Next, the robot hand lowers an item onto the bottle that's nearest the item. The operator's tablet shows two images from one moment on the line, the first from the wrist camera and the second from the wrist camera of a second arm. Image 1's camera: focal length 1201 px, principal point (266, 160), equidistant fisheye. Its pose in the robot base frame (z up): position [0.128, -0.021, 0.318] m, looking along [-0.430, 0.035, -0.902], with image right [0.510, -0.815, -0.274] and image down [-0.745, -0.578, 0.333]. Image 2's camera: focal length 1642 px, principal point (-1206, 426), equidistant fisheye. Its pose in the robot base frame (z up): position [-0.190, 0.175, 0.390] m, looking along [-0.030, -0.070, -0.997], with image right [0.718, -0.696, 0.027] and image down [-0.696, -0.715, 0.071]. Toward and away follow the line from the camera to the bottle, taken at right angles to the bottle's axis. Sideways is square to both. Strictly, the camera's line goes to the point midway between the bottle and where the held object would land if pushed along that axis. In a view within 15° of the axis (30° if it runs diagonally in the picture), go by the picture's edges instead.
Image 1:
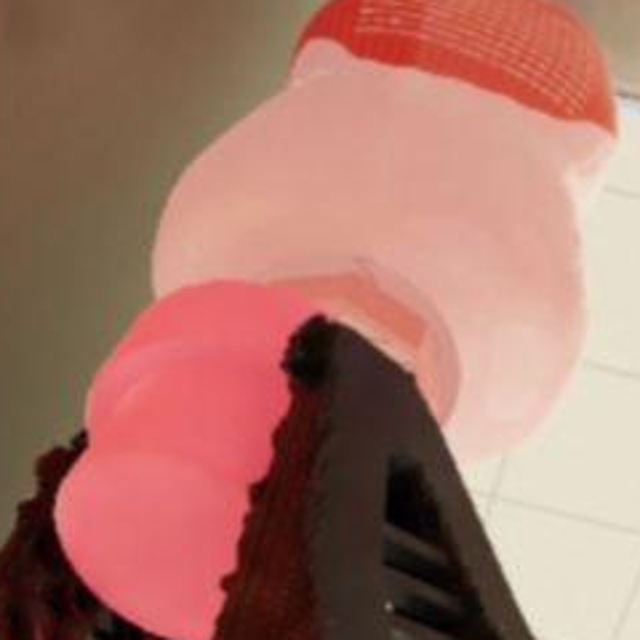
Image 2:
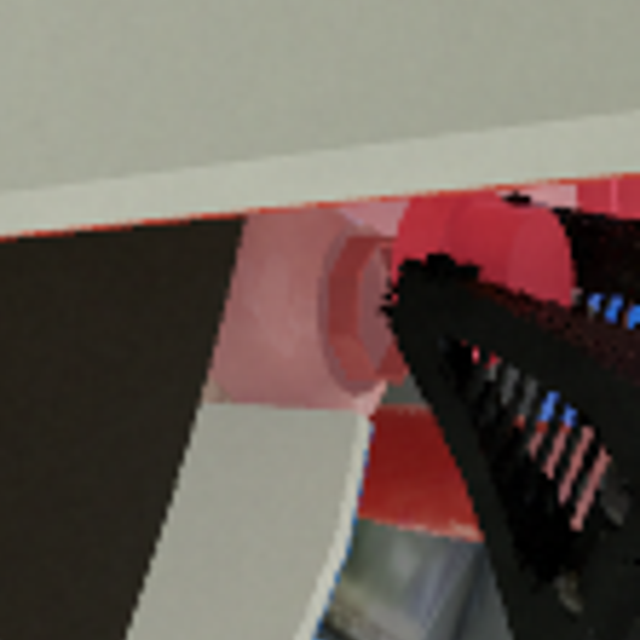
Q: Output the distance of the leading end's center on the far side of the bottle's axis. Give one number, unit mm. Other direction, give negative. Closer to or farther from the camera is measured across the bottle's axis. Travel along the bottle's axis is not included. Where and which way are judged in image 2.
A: -2.6

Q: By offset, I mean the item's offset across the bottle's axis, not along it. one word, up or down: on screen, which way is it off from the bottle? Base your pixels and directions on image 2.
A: up

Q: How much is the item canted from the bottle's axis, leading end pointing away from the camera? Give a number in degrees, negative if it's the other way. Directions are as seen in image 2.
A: 3.8

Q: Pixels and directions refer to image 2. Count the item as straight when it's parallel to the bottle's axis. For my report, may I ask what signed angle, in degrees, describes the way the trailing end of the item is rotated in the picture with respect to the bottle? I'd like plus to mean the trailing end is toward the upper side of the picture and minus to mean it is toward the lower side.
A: -3.8°

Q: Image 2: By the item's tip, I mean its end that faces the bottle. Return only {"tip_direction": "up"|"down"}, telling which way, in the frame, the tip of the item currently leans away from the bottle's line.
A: {"tip_direction": "up"}

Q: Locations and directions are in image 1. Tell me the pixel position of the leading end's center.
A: (257, 412)

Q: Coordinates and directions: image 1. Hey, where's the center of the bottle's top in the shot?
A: (320, 397)

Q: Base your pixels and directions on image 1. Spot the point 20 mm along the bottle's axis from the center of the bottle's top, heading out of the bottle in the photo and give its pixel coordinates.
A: (279, 482)

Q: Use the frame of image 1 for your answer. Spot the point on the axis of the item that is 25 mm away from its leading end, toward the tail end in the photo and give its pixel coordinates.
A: (179, 547)

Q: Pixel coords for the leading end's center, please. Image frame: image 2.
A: (439, 274)

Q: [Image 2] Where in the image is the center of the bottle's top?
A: (391, 309)

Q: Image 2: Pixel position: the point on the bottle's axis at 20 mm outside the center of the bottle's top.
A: (467, 311)

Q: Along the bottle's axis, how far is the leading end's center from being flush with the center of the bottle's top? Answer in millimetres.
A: 14.5 mm

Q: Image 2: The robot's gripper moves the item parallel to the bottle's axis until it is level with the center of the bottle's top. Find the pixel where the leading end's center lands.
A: (385, 274)

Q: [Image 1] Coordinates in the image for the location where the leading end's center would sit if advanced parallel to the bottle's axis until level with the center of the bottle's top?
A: (288, 355)

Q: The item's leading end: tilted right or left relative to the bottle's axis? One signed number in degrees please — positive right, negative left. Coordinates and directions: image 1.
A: 0.7
